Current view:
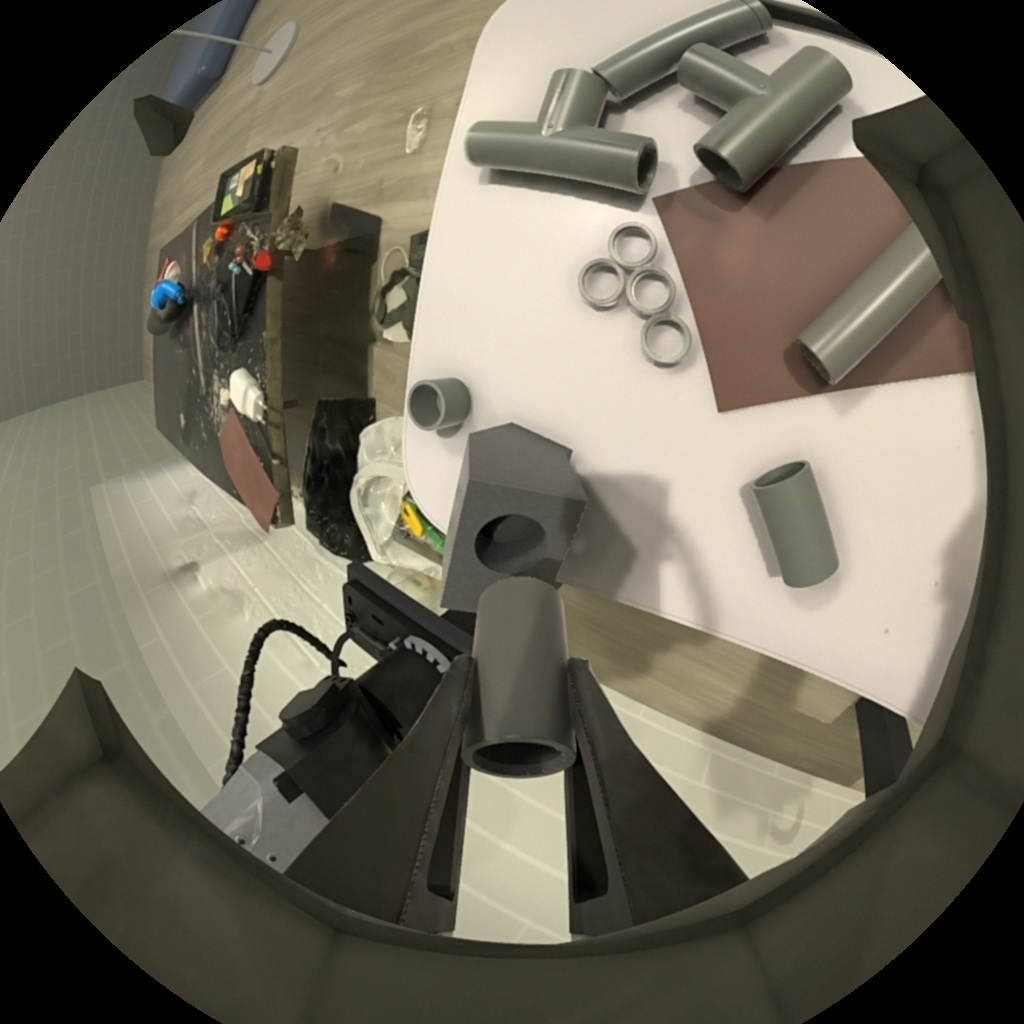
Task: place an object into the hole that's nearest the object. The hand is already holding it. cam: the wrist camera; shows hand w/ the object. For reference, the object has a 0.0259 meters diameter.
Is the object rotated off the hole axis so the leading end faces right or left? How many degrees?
7° right

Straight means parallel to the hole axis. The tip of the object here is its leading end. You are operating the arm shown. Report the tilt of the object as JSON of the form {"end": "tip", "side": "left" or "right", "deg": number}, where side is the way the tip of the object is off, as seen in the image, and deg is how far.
{"end": "tip", "side": "right", "deg": 7}

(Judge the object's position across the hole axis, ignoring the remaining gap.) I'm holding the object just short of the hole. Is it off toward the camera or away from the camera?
It's off toward the camera.

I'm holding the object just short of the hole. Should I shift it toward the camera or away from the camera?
I should shift it away from the camera.
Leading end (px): [520, 607]
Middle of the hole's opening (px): [511, 545]
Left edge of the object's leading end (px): [479, 609]
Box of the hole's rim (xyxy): [474, 514, 547, 573]
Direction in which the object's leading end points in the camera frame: [0.02, -0.54, 0.84]
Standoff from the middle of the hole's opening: 3.4 cm
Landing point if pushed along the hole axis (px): [510, 541]
